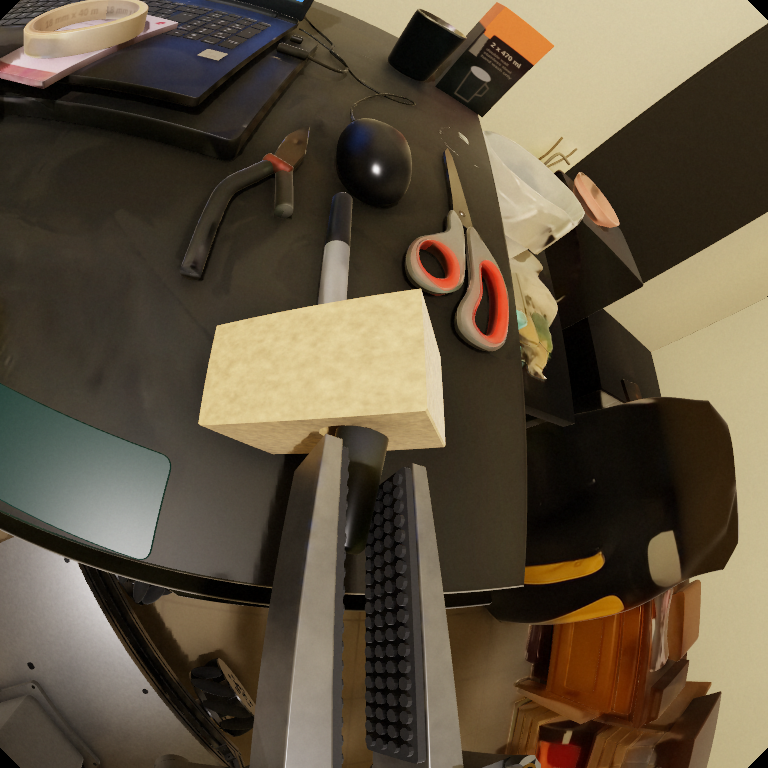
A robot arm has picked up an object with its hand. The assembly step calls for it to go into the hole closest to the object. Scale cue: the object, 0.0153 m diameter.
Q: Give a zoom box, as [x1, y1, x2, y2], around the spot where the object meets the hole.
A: [280, 360, 440, 520]
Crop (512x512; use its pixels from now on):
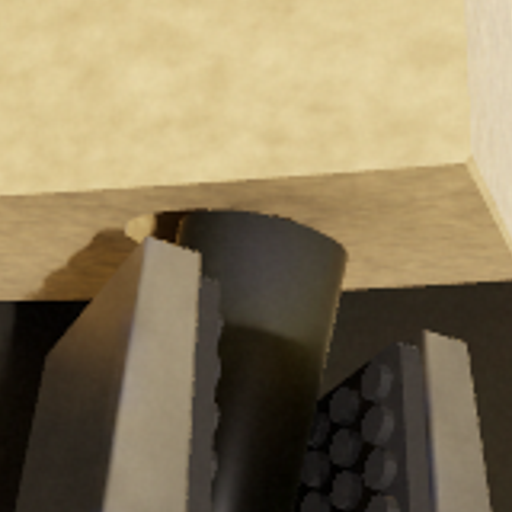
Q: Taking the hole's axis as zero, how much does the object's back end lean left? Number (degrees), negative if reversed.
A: 11
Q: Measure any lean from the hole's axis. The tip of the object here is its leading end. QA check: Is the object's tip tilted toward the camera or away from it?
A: The tip is tilted 4° away from the camera.
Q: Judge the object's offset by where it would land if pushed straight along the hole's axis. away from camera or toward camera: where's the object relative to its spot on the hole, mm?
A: toward camera, 6.3 mm
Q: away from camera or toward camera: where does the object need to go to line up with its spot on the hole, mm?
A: away from camera, 6.3 mm
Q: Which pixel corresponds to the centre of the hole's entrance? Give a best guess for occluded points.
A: [218, 233]
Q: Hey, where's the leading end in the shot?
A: [264, 241]
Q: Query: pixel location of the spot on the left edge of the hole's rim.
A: [123, 230]
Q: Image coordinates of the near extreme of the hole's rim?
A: [217, 209]
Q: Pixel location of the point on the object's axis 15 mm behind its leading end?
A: [229, 403]
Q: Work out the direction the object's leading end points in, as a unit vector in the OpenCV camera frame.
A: [0.18, -0.88, 0.43]
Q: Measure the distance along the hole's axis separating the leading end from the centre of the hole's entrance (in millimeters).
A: 2.1
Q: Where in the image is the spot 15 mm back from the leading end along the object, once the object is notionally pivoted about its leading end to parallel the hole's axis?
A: [261, 408]
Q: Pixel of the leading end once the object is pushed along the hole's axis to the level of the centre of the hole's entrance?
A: [264, 218]
